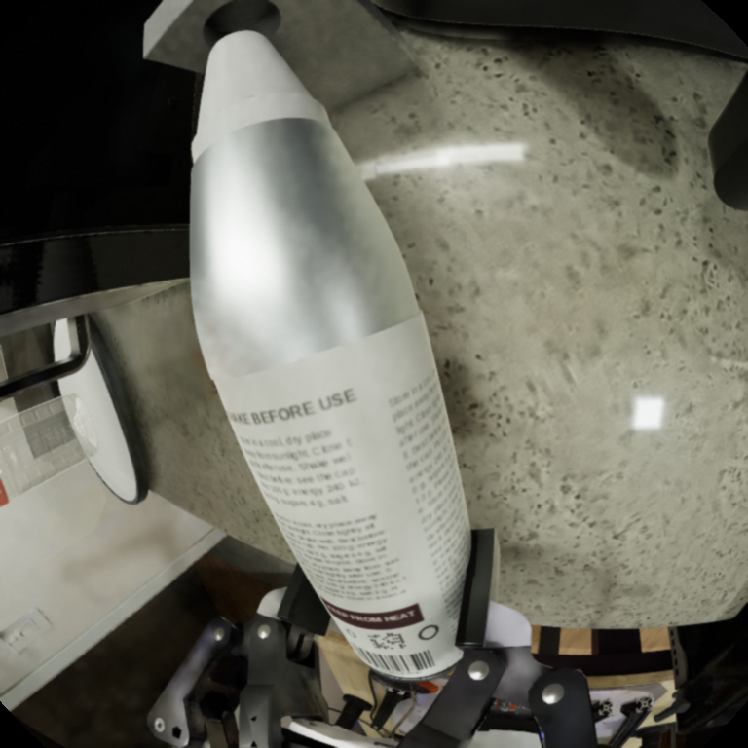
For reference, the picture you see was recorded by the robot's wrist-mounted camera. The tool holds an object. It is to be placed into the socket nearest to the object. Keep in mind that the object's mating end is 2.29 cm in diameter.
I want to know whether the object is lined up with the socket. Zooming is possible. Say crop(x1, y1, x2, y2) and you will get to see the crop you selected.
crop(130, 0, 450, 320)
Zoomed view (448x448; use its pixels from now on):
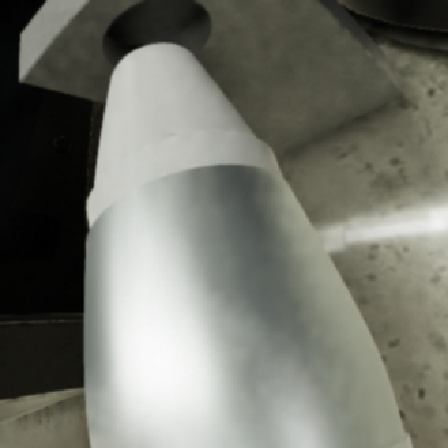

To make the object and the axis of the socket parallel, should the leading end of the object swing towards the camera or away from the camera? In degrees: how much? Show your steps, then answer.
Leading end at [152, 65]
50 mm back along its center line: [195, 248]
If it were straight, that would be at [194, 242]
The difference has a component of 6.4 px away from the camera
At about 2.35 px/mm, that's 6.4 / 2.35 = 2.7 mm
Its back end leans asin(2.7 / 50) = 3° that way, so its leading end points towards the camera
So: away, 3°

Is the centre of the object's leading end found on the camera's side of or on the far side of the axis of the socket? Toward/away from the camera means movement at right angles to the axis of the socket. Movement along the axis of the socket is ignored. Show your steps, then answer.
Leading end at [152, 65], socket at [157, 36]
Gap along the axis ≈ 6.6 mm
Pushed straight in, it lands at [148, 48]
Its miss has a component of 9.5 px away from the camera
Scale that way ≈ 2.99 px/mm
Offset = 9.5 / 2.99 = 3.2 mm
So: far side

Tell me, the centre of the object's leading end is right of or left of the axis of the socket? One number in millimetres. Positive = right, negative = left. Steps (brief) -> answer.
Leading end at [152, 65], socket at [157, 36]
Gap along the axis ≈ 6.6 mm
Pushed straight in, it lands at [148, 48]
Its miss has a component of 11.1 px left
Scale that way ≈ 4.68 px/mm
Offset = 11.1 / 4.68 = 2.4 mm
So: -2.4

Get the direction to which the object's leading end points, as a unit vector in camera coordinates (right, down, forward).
[-0.27, -0.93, -0.23]

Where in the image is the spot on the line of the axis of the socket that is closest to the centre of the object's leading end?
[161, 52]
